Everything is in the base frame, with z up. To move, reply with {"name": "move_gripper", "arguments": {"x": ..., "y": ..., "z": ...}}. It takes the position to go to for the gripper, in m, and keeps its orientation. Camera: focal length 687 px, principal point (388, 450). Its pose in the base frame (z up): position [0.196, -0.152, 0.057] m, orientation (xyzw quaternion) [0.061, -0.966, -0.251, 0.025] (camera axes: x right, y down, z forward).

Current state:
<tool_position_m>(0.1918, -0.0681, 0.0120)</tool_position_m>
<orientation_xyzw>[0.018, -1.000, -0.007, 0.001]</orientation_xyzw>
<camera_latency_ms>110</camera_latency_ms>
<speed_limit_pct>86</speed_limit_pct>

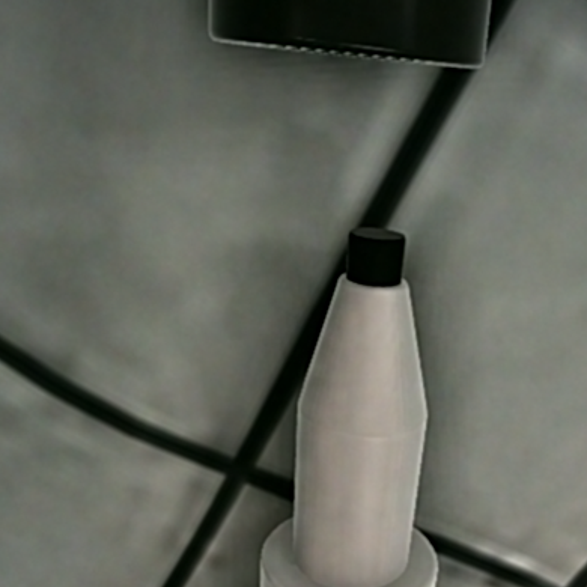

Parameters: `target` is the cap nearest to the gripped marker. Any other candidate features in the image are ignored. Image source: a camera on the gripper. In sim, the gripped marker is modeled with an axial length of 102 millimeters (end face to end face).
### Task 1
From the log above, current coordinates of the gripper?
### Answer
(0.1918, -0.0681, 0.0120)
